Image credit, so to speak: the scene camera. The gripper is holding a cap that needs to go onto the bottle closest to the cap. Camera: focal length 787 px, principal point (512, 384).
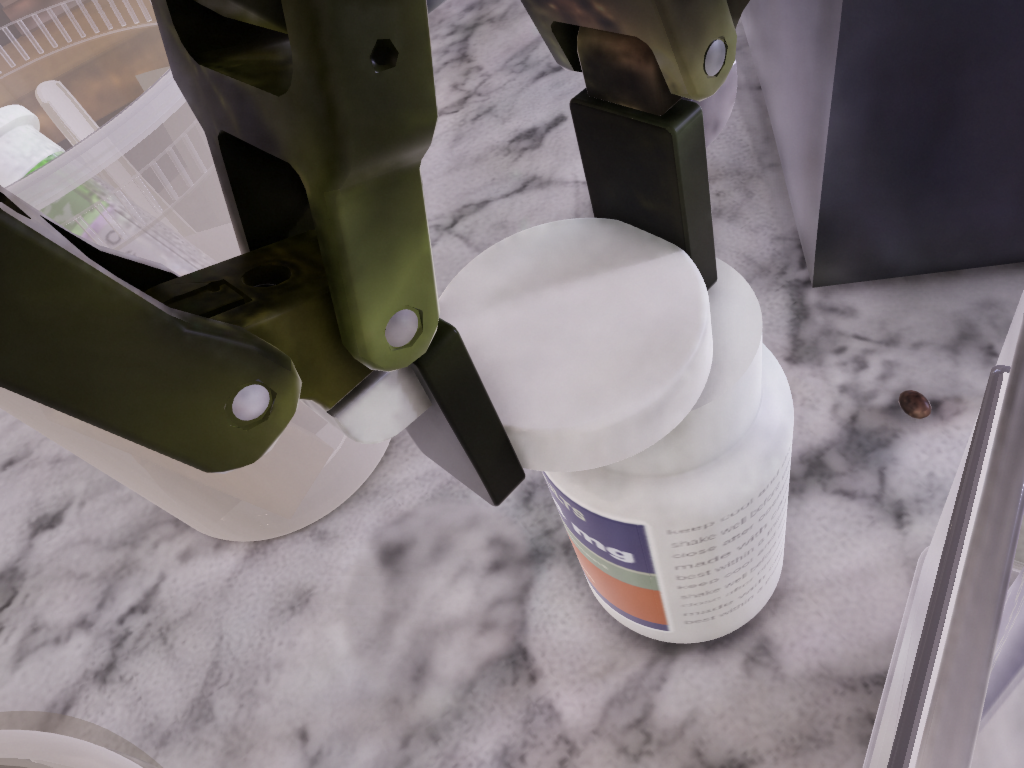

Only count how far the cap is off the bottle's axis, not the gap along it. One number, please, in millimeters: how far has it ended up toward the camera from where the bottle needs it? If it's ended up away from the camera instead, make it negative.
+5.9 mm

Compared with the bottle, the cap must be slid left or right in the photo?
Right

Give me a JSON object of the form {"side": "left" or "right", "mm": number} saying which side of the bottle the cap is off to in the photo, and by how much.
{"side": "left", "mm": 12.9}

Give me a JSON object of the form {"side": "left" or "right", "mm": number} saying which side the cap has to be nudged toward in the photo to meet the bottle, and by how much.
{"side": "right", "mm": 12.9}
